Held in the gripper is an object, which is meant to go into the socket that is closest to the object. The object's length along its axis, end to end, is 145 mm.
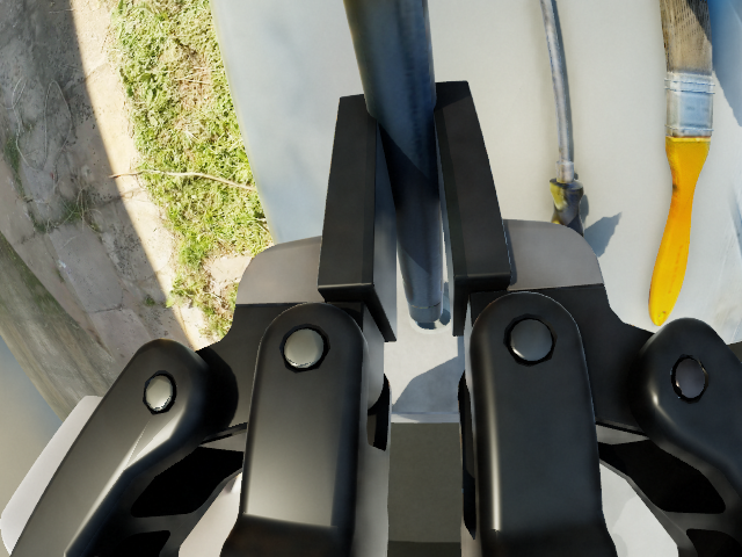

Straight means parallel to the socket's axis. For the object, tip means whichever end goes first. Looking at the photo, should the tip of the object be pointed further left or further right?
It should be pointed further right.

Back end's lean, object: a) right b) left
a

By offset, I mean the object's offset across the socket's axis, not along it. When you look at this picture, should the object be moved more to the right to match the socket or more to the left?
right

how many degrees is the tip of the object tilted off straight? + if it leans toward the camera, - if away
+4°

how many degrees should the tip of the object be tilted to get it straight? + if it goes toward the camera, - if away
-4°
